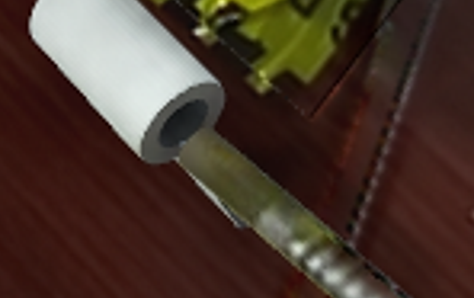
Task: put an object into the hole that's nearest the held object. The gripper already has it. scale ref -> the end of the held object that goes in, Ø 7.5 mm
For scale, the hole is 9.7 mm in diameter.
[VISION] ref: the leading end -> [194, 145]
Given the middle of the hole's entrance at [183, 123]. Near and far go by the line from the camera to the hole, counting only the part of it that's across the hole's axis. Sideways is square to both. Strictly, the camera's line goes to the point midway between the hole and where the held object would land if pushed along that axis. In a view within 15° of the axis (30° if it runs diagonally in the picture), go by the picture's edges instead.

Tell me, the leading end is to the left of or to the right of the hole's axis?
left

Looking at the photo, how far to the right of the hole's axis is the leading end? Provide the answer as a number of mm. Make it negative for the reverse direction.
-1.1

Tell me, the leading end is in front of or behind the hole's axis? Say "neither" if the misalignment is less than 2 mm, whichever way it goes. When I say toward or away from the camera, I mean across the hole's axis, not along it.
neither

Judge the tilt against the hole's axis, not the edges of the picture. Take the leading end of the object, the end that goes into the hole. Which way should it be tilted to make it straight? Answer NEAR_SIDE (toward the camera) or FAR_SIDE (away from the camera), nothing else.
FAR_SIDE

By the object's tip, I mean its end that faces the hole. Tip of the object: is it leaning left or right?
Left.

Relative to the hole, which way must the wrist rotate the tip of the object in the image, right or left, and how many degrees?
Right, 6 degrees
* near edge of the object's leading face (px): [188, 139]
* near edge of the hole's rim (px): [173, 112]
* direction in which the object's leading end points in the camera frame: [-0.71, -0.59, 0.39]
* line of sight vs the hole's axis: 62°
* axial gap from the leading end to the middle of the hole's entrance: 4.0 mm
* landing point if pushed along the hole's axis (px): [179, 129]
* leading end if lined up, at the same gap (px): [199, 140]
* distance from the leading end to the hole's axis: 1.1 mm
